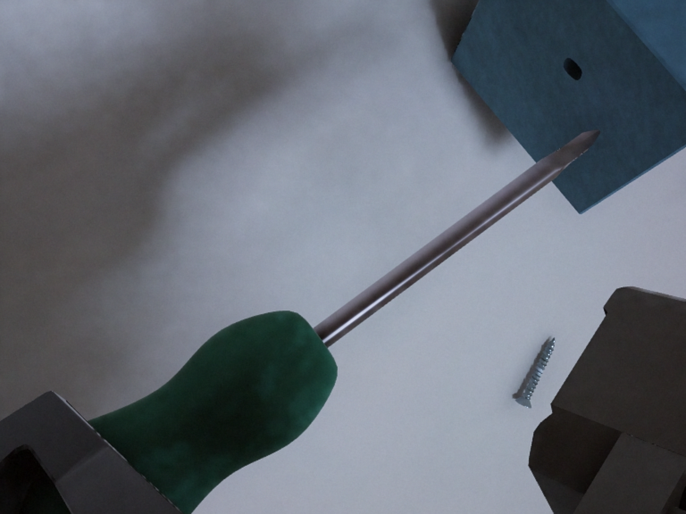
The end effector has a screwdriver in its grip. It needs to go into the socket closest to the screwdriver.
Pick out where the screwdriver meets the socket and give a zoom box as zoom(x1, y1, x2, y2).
zoom(426, 0, 686, 260)
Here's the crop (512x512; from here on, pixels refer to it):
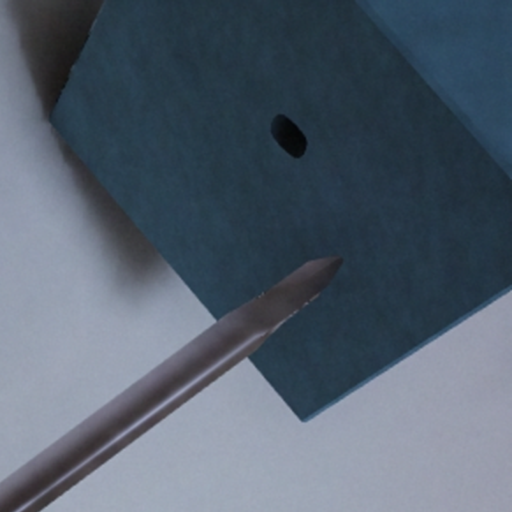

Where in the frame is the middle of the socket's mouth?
[288, 136]

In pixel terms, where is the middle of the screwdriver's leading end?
[340, 258]

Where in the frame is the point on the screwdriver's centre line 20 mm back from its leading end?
[199, 363]

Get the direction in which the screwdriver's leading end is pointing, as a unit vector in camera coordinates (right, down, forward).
[0.80, -0.58, 0.14]

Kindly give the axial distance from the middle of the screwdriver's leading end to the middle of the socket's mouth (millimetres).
10

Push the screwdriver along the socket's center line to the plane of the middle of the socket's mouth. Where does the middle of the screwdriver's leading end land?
[408, 205]

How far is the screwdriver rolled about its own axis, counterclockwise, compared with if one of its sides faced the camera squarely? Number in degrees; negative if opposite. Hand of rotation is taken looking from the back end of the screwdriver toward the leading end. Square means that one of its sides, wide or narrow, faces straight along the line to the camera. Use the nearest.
4

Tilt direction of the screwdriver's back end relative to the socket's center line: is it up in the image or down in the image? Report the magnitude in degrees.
1° up

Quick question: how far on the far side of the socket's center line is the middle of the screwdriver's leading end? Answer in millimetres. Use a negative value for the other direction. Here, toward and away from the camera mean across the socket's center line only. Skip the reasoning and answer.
-10

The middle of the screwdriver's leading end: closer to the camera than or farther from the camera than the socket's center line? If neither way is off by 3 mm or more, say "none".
Closer

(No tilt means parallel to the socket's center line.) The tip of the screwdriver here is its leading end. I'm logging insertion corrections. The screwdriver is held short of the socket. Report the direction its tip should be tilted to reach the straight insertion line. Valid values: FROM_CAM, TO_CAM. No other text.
FROM_CAM

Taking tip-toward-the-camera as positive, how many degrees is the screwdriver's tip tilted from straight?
2 degrees
